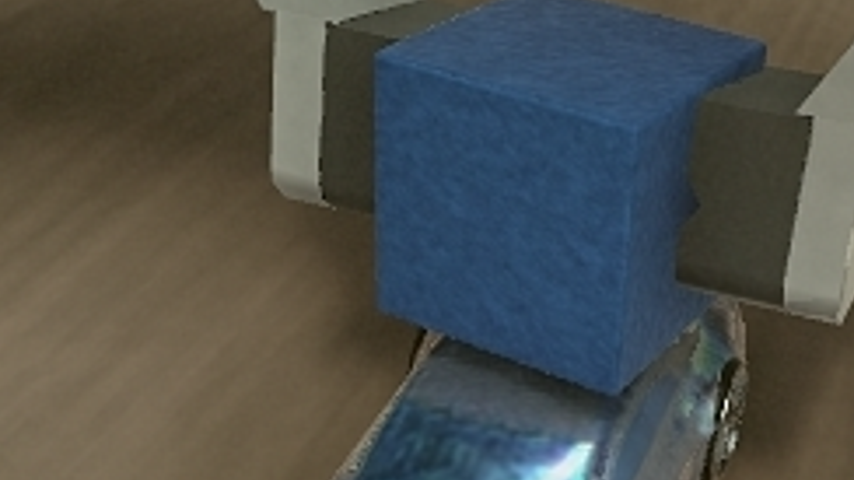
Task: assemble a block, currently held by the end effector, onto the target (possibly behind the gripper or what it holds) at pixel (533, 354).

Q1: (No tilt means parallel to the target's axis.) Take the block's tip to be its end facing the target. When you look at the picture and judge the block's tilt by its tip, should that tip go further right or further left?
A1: The tip should go further right.
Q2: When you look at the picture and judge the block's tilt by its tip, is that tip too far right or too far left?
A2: The tip is too far left.
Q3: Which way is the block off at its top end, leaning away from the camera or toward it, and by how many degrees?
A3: Away from the camera, 5°
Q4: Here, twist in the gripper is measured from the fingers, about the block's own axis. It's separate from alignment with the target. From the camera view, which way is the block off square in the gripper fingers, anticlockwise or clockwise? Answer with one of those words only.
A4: clockwise
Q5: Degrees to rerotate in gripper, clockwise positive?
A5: -10°
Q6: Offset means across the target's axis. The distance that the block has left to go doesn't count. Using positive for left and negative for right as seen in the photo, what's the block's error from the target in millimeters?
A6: -2.7 mm
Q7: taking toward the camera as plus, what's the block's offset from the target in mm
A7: -6.3 mm
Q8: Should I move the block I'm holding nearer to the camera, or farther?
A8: I should move it nearer.
